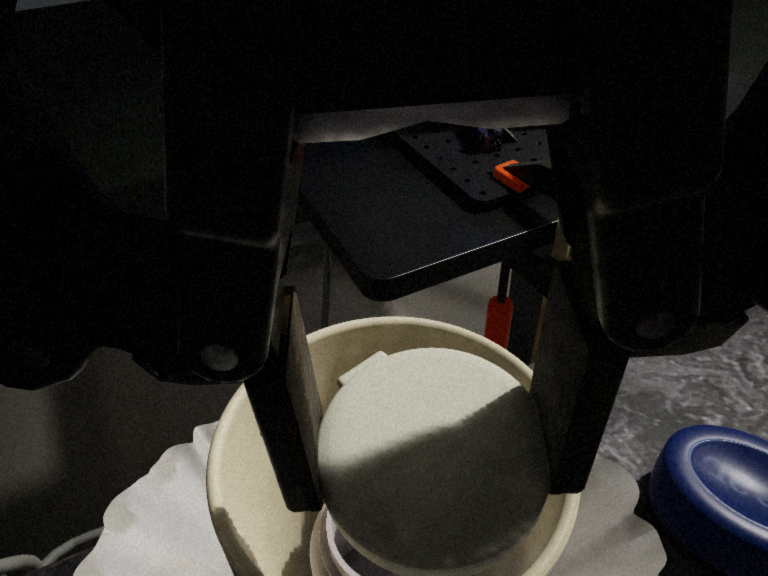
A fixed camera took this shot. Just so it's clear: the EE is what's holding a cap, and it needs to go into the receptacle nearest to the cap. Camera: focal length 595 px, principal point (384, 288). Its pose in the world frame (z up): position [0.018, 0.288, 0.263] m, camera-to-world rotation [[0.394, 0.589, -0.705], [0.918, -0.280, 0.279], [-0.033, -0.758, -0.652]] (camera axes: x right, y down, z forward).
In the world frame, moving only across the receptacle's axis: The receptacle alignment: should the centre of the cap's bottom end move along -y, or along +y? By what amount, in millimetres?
0.6 mm -y

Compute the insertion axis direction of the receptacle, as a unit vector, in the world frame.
[0.00, 0.00, -1.00]

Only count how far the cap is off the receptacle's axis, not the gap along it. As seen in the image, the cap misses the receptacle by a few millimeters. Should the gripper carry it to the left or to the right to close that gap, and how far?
To the left, 8.4 mm

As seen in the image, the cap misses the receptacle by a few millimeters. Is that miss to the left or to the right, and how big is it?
To the right, 8.4 mm

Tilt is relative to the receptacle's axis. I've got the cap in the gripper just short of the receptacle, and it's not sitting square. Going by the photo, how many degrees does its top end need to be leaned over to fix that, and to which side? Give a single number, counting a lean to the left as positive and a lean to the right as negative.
-2°

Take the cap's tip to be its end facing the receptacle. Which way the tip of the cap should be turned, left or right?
It should be turned to the left.

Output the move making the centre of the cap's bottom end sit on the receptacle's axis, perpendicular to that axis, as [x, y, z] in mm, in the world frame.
[-18.6, -0.6, 0.0]

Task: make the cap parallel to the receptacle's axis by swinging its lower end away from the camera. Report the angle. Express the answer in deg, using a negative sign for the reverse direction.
-7

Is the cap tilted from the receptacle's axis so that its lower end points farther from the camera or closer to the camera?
farther

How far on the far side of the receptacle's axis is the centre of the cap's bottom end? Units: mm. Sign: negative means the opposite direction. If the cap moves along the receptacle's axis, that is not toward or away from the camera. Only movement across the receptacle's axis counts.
-16.7

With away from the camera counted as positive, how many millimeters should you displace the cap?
16.7 mm

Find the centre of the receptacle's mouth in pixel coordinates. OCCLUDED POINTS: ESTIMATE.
(392, 441)

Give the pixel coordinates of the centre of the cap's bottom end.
(432, 460)

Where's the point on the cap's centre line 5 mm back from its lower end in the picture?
(432, 448)

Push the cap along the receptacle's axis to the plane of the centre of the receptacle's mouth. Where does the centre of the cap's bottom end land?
(430, 508)

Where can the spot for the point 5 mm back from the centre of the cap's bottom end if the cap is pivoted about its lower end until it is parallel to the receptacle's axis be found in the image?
(432, 445)
